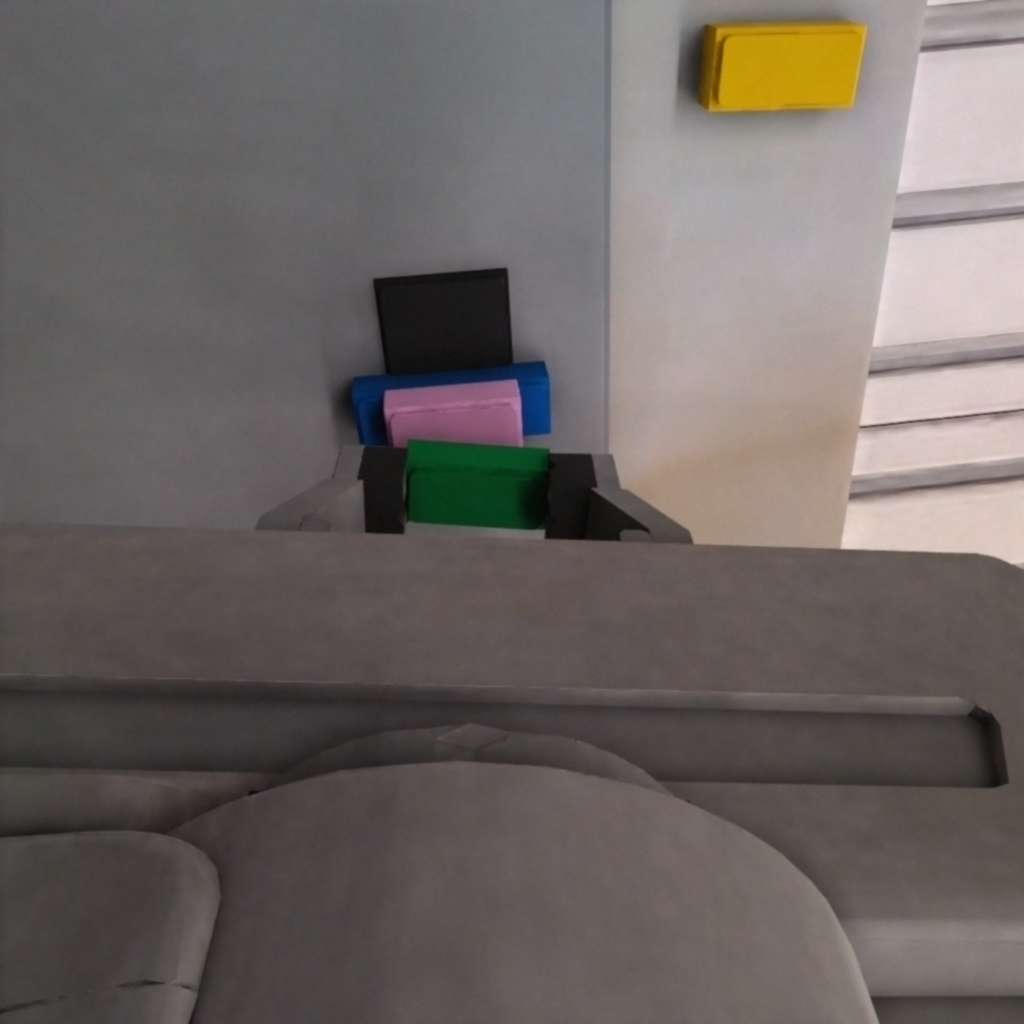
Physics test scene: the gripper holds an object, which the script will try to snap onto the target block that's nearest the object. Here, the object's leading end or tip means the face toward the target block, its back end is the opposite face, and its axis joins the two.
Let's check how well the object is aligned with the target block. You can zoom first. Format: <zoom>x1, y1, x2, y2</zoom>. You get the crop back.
<zoom>330, 340, 600, 610</zoom>
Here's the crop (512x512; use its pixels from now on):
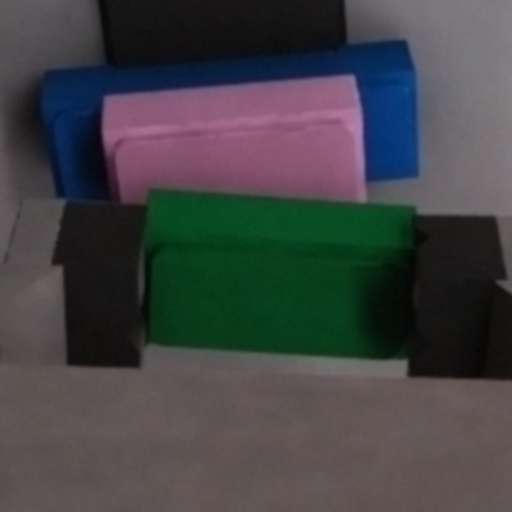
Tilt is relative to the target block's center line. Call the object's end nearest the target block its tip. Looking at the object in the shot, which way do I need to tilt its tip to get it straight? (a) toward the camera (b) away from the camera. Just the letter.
b
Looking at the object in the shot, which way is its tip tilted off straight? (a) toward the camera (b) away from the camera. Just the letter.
a
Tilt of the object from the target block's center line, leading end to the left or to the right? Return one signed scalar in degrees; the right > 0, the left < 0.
5
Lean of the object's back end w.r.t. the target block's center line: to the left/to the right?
left
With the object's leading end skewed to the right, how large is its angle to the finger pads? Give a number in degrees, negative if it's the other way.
0
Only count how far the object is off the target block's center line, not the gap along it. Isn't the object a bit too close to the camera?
No
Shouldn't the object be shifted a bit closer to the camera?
Yes
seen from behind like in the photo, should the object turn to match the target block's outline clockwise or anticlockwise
anticlockwise
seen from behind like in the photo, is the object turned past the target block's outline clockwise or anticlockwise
clockwise
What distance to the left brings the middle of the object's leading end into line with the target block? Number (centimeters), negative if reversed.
0.4
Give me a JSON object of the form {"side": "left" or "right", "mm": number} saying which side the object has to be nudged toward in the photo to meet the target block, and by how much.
{"side": "left", "mm": 4}
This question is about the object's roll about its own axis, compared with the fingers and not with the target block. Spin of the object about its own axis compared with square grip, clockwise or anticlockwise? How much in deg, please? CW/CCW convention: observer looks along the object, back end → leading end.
clockwise, 2°
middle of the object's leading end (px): [279, 253]
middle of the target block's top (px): [237, 183]
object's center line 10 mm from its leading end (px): [277, 299]
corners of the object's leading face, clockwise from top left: [148, 187], [418, 206], [403, 315], [145, 298]
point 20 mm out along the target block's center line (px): [244, 267]
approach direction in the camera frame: [-0.09, -0.55, 0.83]
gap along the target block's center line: 1.1 cm
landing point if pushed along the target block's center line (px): [274, 209]
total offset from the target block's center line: 0.6 cm
